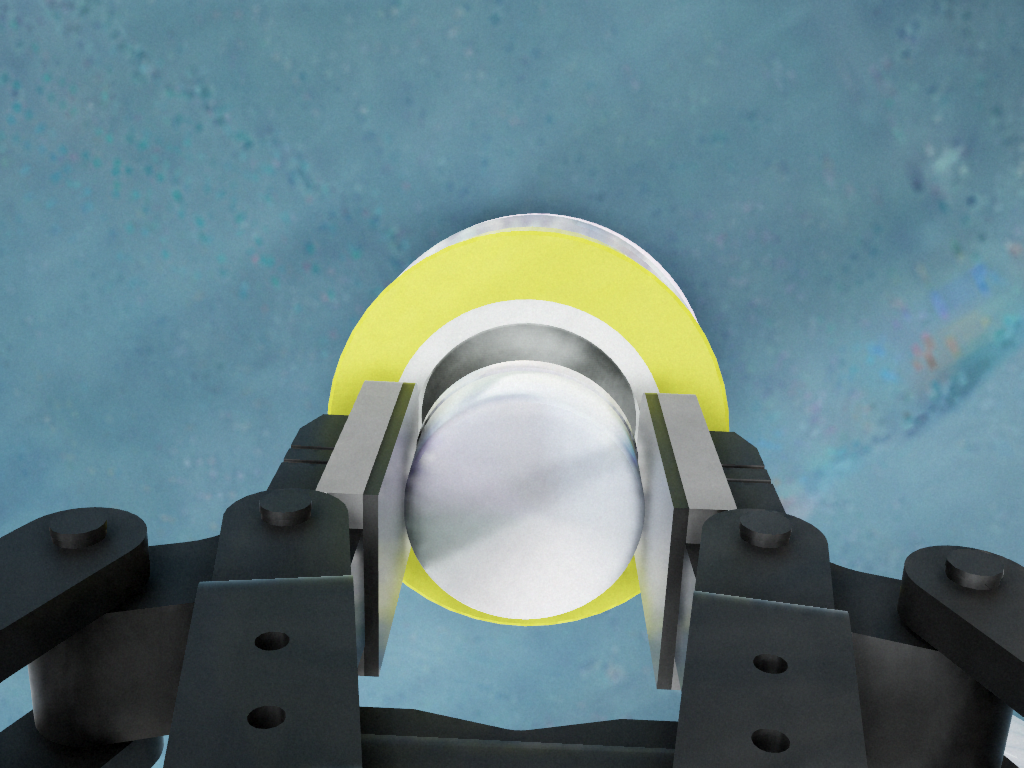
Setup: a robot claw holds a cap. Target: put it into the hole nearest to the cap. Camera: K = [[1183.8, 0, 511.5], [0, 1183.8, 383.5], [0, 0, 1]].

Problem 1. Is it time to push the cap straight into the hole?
Not yet. Tilt the cap's back end 8 degrees toward the top of the picture, pivoting on its leading end. Shift the cap 3.2 mm toward the top of the picture. Then push it straight in.
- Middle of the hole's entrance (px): (527, 434)
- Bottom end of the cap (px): (526, 460)
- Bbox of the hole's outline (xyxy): [413, 323, 641, 542]
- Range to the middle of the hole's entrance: 16.6 cm
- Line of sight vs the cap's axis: 21 degrees
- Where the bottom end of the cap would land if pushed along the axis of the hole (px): (526, 457)
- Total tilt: 8 degrees
